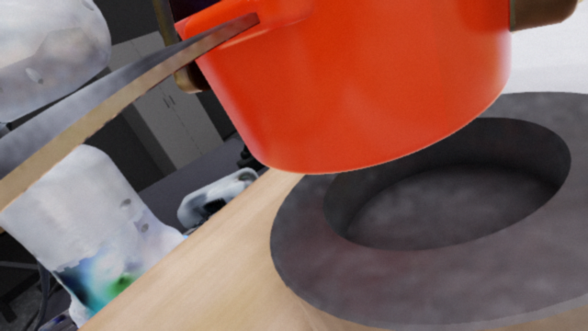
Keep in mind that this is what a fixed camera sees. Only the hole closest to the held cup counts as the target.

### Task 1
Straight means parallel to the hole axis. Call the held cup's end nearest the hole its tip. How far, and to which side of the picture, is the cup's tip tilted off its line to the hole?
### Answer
4° to the left

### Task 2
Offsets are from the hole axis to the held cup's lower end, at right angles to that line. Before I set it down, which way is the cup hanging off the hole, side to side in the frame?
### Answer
Left

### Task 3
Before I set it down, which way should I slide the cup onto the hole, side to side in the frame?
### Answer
Right

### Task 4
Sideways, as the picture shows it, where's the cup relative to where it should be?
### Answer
Too far left

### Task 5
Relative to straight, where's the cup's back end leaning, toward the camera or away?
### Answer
It's leaning toward the camera.

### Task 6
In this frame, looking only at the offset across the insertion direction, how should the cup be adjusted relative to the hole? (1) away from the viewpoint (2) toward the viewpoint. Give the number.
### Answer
1
